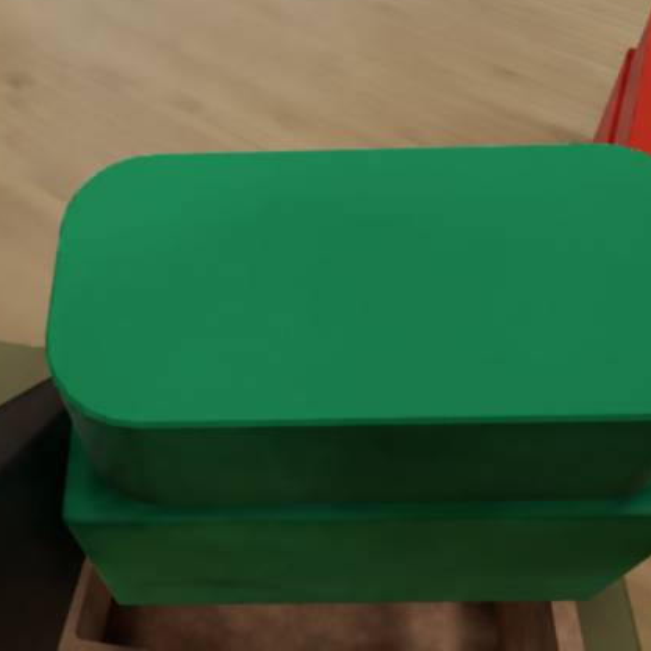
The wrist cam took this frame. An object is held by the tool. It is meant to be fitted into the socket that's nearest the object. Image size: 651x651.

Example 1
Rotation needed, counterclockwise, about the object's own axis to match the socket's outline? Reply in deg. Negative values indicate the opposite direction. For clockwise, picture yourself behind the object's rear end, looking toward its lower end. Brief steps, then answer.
Across its lower end, its midline runs from (123, 487) to (567, 481)
Matched to the socket, that would run from (127, 458) to (572, 511)
So it's rolled about 8° counterclockwise
So: -8
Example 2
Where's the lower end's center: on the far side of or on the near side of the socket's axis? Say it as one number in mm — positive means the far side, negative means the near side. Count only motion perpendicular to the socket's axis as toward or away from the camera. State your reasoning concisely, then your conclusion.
Lower end at (344, 484), socket at (323, 553)
Gap along the axis ≈ 16.2 mm
Pushed straight in, it lands at (329, 544)
Its miss has a component of 10.7 px to the far side
Scale that way ≈ 5.95 px/mm
Offset = 10.7 / 5.95 = 1.8 mm
So: 1.8
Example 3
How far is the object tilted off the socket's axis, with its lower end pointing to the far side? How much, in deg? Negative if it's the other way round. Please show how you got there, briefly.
Lower end at (344, 484)
50 mm back along its center line: (379, 314)
If it were straight, that would be at (411, 214)
The difference has a component of 89.5 px to the near side
At about 6.48 px/mm, that's 89.5 / 6.48 = 13.8 mm
Its rear end leans asin(13.8 / 50) = 16° that way, so its lower end points to the far side
So: 16
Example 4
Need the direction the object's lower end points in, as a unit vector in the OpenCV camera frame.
[0.04, 0.59, 0.81]
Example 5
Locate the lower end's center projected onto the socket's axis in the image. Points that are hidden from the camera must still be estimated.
(337, 493)
